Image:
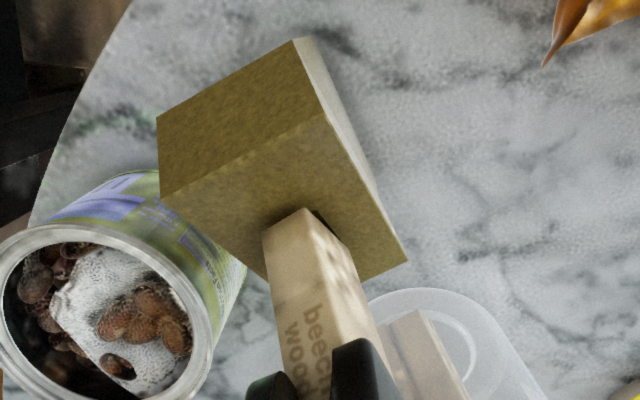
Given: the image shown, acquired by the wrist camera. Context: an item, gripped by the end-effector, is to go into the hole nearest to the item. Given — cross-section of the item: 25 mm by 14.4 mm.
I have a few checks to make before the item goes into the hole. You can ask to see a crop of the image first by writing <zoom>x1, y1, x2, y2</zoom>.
<zoom>160, 110, 440, 390</zoom>
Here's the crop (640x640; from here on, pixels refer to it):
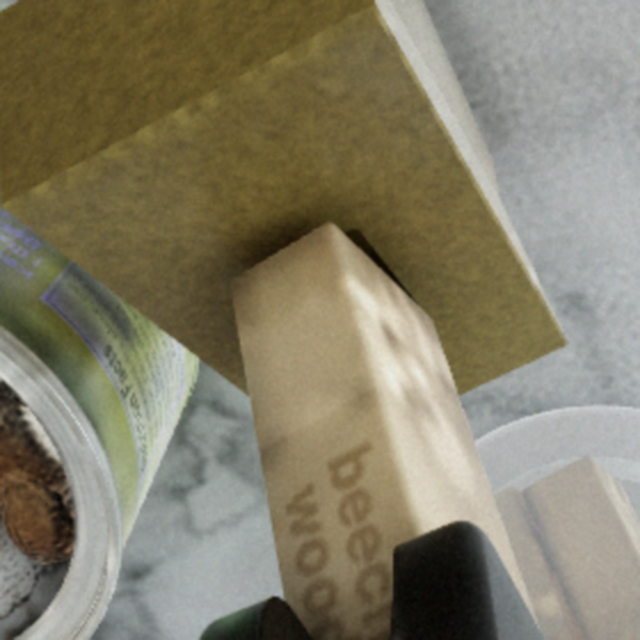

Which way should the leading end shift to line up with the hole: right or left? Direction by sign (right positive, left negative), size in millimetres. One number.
0

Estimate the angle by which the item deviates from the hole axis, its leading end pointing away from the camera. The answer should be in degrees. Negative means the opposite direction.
5

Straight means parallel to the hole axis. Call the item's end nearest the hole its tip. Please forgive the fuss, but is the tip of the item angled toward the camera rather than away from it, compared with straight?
No

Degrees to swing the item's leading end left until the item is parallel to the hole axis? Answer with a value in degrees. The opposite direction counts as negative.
2

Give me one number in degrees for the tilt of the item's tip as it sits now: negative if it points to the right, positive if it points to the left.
-2°

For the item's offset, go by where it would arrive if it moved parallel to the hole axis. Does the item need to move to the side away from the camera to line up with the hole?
Yes

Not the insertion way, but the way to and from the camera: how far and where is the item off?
7 mm too close to the camera

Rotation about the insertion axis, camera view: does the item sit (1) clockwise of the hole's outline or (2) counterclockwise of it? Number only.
2

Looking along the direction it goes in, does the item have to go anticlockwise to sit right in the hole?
No

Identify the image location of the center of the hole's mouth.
[339, 309]

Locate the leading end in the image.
[335, 299]

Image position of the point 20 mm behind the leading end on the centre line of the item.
[372, 439]

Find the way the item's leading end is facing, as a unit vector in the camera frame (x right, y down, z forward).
[-0.22, -0.69, 0.69]

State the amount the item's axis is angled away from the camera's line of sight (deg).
51

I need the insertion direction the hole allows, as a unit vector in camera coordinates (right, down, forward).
[-0.27, -0.73, 0.63]

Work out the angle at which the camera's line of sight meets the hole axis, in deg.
56
